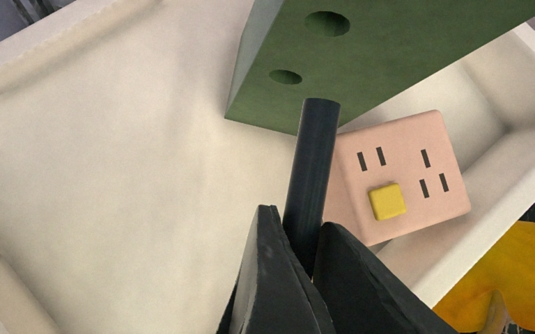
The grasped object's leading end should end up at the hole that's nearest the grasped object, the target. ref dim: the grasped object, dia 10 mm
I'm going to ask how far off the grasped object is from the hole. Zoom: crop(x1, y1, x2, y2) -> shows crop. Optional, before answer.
crop(180, 0, 500, 320)
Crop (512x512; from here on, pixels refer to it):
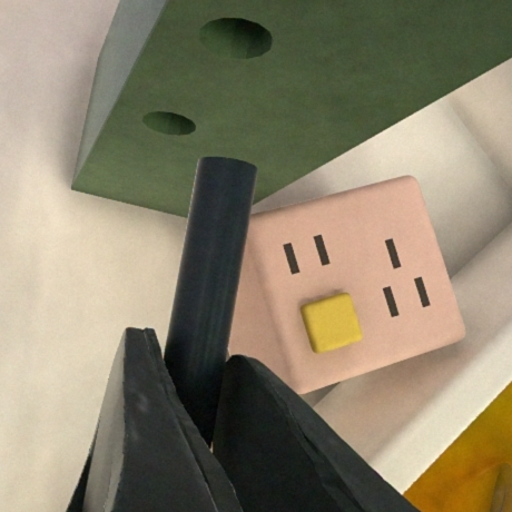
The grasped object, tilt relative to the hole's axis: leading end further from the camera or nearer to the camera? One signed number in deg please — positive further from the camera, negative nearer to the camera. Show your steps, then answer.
If it were straight, the grasped object would be seen about 70° from end-on
It's seen about 76° from end-on
Its tail end leans 76 - 70 = 6° further from the camera, so its leading end points nearer to the camera
Final answer: -6
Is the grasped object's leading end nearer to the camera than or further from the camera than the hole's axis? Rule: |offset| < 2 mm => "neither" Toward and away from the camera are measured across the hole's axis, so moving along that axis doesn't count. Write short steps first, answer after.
Leading end at (227, 165), hole at (235, 39)
Gap along the axis ≈ 17.1 mm
Pushed straight in, it lands at (243, 69)
Its miss has a component of 29.2 px further from the camera
Scale that way ≈ 3.23 px/mm
Offset = 29.2 / 3.23 = 9.0 mm
Final answer: Further
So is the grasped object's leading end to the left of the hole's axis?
No
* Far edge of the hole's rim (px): (232, 58)
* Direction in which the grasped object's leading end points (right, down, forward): [0.18, -0.98, 0.06]
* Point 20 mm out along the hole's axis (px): (215, 160)
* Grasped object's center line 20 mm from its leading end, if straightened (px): (208, 284)
